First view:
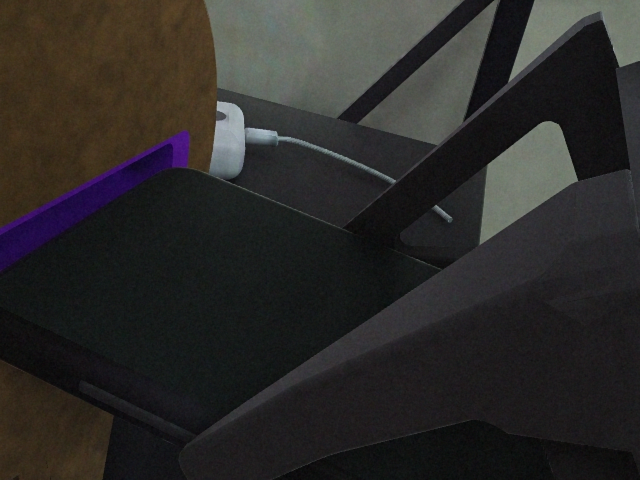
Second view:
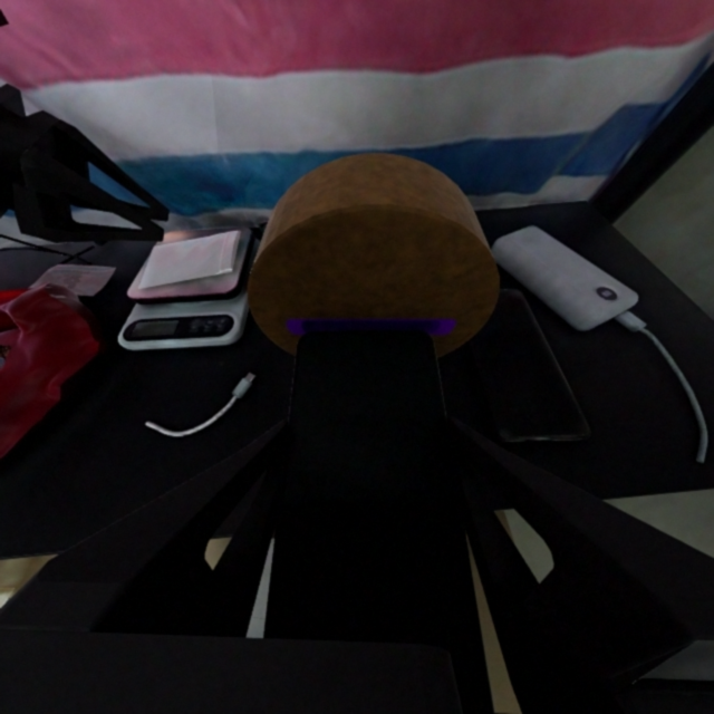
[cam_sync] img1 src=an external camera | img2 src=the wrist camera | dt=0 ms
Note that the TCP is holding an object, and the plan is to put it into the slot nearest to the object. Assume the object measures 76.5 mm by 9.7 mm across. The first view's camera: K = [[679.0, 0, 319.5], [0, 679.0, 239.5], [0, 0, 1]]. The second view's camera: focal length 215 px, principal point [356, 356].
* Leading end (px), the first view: [82, 229]
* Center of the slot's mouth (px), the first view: [79, 217]
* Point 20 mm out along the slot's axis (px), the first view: [158, 246]
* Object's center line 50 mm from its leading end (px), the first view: [291, 320]
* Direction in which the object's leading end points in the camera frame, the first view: [-0.91, -0.38, 0.16]
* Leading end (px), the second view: [364, 332]
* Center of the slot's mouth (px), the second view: [369, 327]
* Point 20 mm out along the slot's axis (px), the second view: [370, 357]
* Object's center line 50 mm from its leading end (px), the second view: [366, 422]
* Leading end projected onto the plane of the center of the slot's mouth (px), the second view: [364, 328]
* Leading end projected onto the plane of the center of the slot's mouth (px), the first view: [70, 224]
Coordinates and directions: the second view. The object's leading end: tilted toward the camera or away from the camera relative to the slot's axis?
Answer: Toward
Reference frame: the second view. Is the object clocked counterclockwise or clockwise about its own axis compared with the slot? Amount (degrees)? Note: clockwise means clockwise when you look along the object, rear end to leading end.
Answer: 0°
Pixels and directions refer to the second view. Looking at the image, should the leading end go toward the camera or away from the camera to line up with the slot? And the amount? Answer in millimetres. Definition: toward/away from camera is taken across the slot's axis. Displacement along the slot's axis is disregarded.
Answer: Toward, 0.5 mm
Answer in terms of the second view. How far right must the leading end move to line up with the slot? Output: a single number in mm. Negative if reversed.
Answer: 3.0
